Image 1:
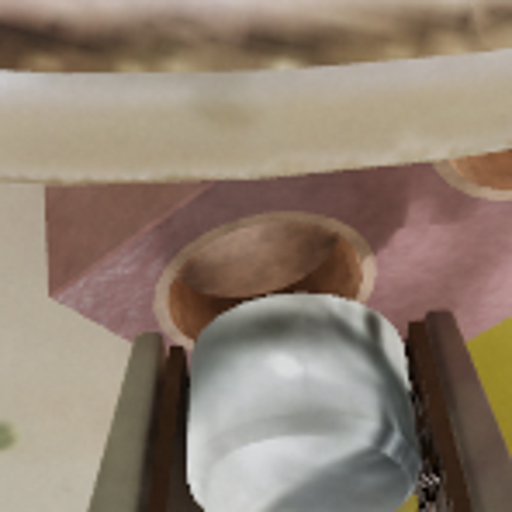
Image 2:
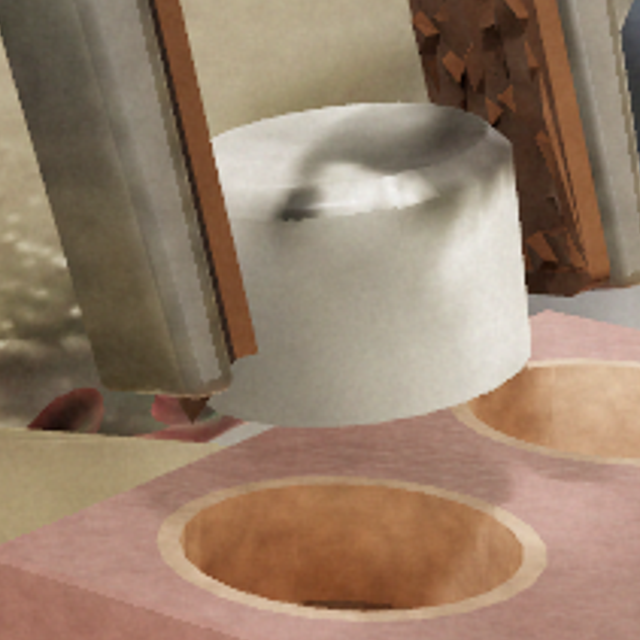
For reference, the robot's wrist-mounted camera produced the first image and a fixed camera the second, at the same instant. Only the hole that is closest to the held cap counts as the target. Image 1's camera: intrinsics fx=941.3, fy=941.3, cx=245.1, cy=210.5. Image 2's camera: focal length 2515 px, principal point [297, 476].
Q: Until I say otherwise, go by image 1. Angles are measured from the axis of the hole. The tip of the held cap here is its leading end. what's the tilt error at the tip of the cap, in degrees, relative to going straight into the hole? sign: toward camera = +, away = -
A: -2°
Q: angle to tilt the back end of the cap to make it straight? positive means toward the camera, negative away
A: -2°
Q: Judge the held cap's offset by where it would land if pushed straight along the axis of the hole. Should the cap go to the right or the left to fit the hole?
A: It should go to the left.
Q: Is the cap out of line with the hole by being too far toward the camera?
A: Yes
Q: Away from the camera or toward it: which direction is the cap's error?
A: Toward the camera.
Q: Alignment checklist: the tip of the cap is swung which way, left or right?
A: right
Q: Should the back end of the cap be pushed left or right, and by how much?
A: Right, 9°
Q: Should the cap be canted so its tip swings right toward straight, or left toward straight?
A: Left
